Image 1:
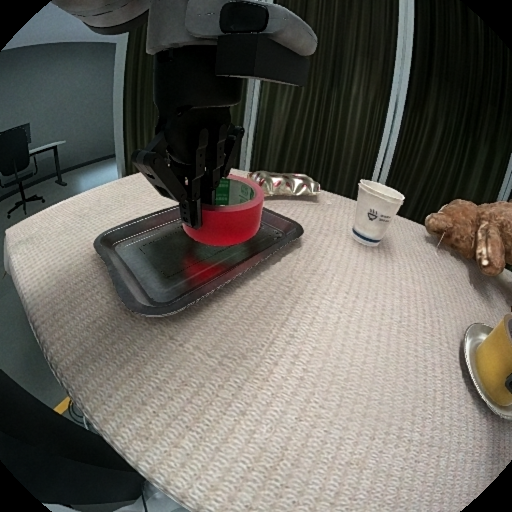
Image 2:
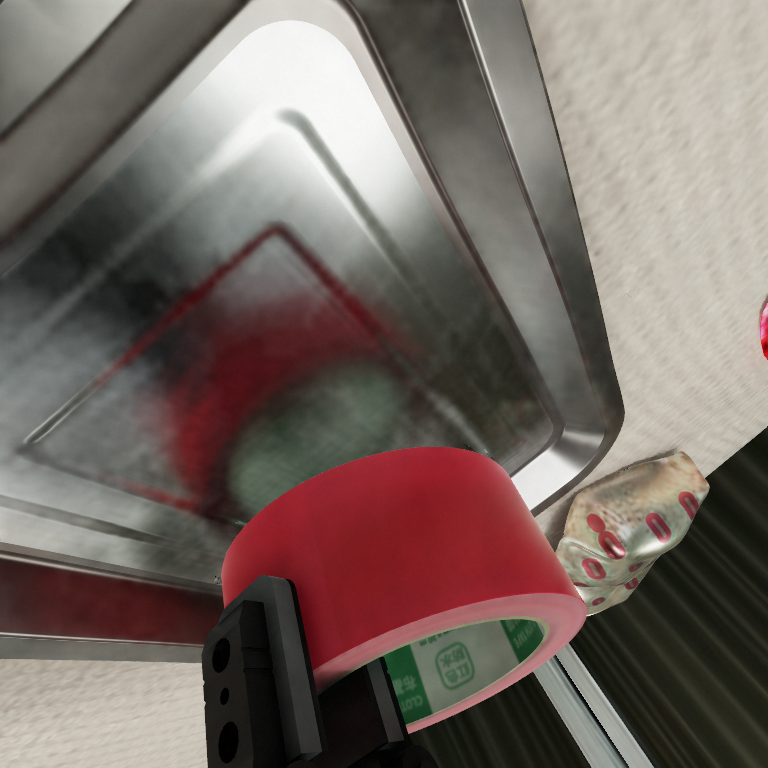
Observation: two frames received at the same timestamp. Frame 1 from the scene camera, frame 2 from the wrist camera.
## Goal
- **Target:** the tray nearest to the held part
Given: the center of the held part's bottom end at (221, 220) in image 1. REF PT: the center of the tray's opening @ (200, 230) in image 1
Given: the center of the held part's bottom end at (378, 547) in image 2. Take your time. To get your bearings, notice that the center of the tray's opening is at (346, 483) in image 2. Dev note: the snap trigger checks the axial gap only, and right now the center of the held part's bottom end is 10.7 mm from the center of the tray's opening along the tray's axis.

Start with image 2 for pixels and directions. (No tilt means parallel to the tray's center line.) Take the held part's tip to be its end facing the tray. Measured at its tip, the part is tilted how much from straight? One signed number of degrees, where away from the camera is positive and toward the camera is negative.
+4°

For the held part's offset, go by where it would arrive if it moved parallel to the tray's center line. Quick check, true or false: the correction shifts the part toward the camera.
True

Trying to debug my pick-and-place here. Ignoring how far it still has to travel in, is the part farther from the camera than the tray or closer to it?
Farther

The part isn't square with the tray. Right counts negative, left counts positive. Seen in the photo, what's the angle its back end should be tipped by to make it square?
-8°

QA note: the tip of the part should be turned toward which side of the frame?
Left
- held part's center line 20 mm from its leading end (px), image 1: (221, 207)
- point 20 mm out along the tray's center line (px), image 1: (200, 216)
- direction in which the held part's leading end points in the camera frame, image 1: [-0.12, 0.72, 0.69]
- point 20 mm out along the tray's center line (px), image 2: (374, 537)
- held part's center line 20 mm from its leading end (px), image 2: (396, 604)
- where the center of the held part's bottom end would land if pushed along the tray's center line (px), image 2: (364, 522)
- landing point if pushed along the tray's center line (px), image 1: (221, 227)
